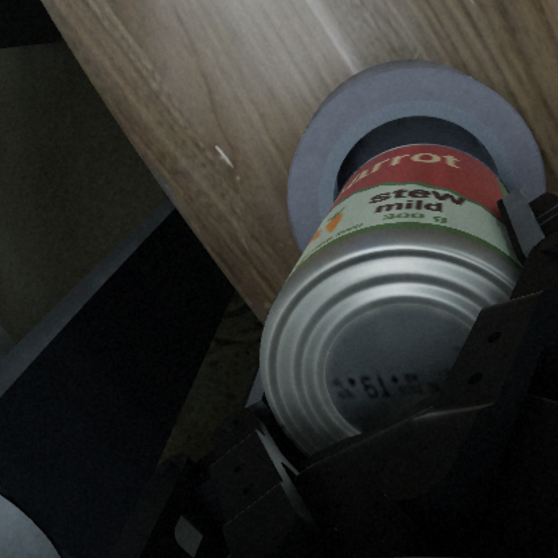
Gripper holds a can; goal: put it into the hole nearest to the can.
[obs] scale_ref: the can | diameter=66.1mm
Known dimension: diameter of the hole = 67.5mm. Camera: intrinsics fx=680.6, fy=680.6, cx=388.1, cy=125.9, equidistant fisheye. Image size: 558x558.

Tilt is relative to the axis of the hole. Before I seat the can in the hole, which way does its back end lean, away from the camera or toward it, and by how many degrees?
Toward the camera, by 2 degrees.

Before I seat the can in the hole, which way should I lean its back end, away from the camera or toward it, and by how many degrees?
Away from the camera, by 2 degrees.

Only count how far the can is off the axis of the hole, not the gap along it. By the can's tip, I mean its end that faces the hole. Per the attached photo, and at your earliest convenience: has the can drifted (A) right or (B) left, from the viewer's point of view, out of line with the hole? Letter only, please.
B

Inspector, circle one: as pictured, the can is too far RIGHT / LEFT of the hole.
Left

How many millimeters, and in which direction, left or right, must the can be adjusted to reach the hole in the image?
1 mm, right

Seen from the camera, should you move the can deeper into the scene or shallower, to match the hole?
Shallower

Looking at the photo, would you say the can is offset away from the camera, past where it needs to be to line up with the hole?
Yes

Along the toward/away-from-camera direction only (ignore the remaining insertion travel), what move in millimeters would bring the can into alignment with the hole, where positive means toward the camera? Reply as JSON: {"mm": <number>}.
{"mm": 2}

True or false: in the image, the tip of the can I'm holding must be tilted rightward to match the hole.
False

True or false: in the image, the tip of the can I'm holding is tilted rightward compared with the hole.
True

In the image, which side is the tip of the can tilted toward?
Right
